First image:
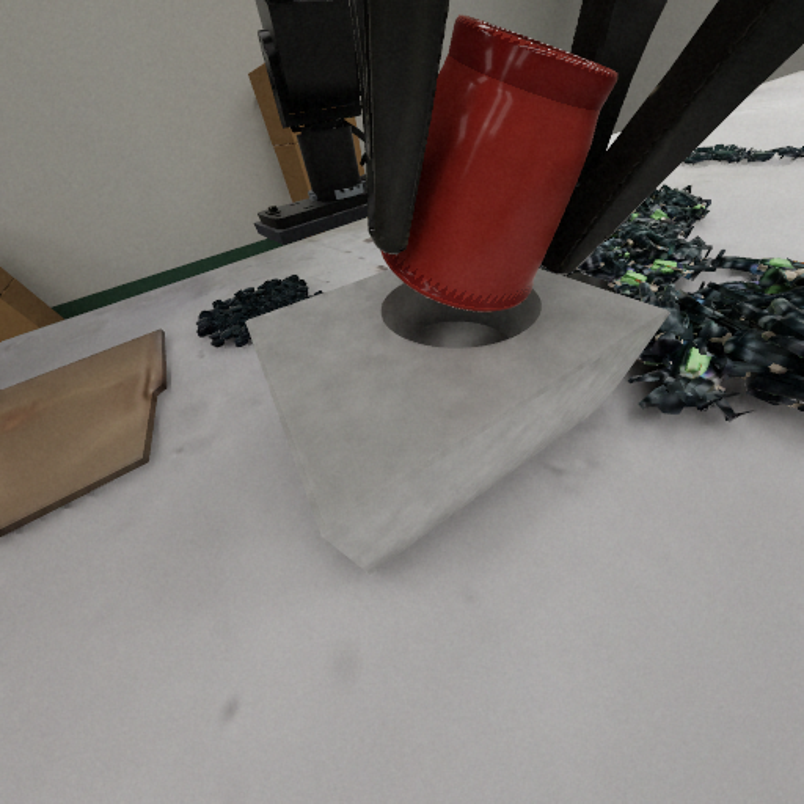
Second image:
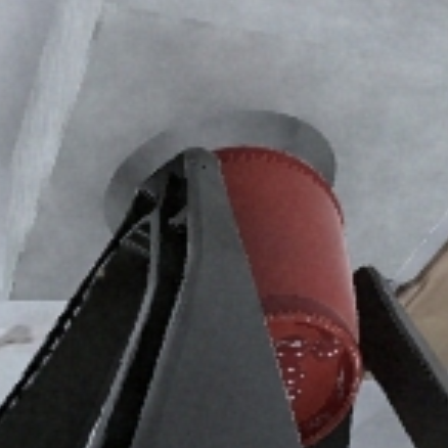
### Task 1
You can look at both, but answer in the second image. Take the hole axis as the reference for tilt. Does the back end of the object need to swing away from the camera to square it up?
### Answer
Yes
